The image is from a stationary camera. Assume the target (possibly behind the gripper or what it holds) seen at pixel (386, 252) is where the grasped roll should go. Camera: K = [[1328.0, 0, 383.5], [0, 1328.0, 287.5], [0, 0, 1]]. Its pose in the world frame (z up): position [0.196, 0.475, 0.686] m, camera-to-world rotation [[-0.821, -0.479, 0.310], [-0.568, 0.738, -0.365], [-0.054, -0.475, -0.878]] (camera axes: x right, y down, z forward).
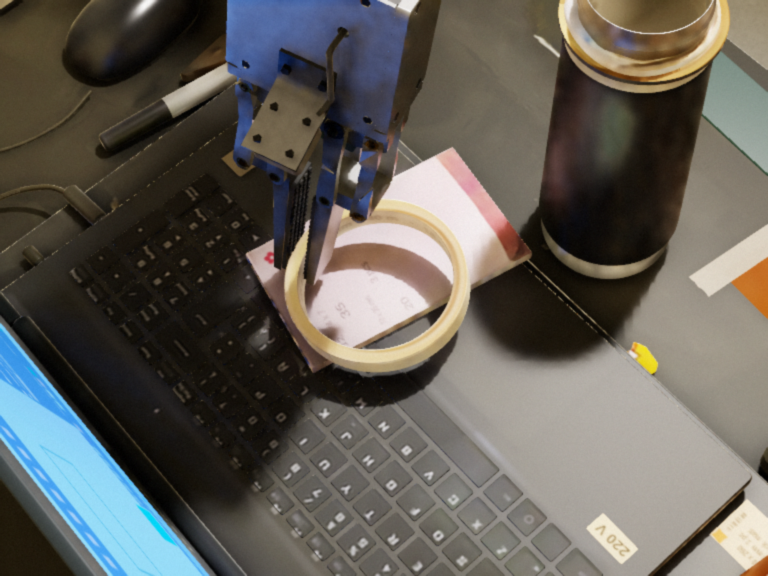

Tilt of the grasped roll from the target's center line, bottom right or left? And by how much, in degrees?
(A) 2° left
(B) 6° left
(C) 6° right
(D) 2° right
C
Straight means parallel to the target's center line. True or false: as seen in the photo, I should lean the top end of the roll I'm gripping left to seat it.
False
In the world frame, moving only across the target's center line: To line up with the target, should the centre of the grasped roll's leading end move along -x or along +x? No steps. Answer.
+x
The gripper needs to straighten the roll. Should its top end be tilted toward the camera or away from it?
away
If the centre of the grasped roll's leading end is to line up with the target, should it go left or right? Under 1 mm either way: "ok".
right
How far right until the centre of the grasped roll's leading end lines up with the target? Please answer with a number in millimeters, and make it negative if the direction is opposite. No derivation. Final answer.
5.8
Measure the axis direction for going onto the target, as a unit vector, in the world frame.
[0.00, 0.00, -1.00]
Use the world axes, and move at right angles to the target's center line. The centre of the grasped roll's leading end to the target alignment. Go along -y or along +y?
-y
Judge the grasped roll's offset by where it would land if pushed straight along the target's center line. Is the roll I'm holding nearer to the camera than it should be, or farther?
It's nearer than it should be.
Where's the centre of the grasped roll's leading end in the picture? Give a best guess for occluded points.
(379,290)
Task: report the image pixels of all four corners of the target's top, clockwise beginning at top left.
(241,252), (454,145), (532,253), (312,370)
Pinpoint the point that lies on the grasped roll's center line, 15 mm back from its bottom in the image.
(376,281)
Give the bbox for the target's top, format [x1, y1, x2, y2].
[241, 145, 532, 370]
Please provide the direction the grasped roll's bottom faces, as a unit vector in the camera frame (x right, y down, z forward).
[0.13, 0.30, 0.94]
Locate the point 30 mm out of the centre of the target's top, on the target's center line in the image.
(383,225)
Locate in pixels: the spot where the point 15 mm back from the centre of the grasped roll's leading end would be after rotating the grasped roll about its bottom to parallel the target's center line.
(378,276)
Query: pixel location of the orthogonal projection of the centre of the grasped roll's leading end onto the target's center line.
(385,241)
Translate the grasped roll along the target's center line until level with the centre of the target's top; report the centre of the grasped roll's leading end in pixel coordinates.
(381,301)
